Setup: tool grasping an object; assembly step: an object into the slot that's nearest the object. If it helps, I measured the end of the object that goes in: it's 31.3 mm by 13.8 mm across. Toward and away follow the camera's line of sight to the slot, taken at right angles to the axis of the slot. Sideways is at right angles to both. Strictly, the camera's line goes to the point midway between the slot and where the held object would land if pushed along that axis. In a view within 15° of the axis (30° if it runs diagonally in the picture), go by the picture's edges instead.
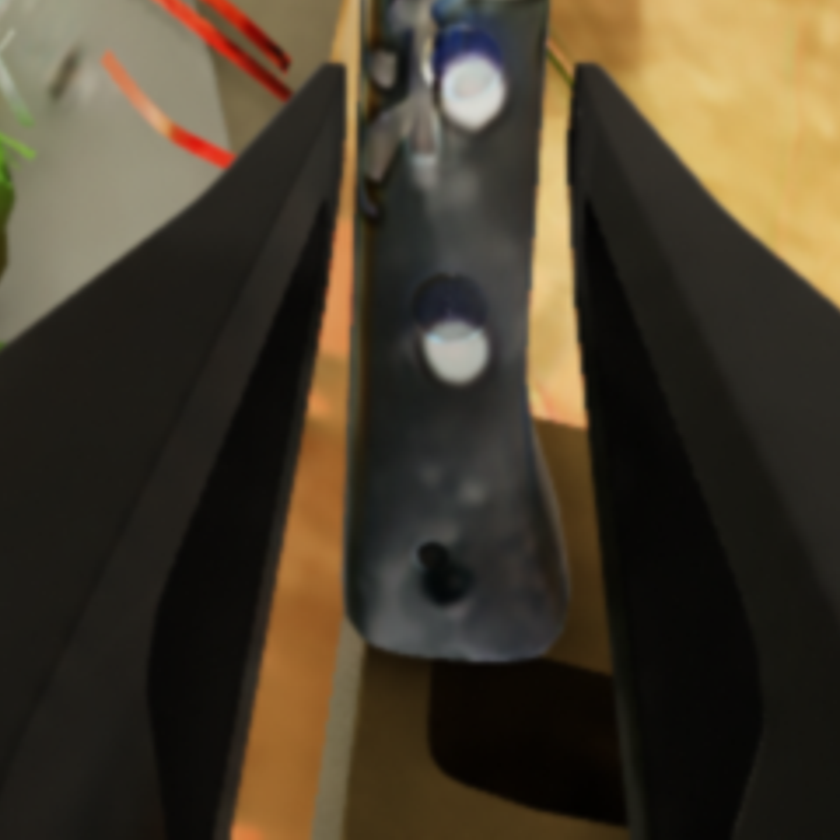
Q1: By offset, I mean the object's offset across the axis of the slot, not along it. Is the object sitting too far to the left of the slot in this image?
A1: Yes
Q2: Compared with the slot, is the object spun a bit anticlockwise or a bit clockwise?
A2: anticlockwise
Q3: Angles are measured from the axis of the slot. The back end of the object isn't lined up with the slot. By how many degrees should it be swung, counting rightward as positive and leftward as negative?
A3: +3.6°
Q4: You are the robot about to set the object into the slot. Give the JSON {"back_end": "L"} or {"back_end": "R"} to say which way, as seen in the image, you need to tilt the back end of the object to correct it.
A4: {"back_end": "R"}
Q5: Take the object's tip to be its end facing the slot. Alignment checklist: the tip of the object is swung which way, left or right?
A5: right
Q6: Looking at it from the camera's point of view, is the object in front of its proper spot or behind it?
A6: behind
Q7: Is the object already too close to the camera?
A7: No
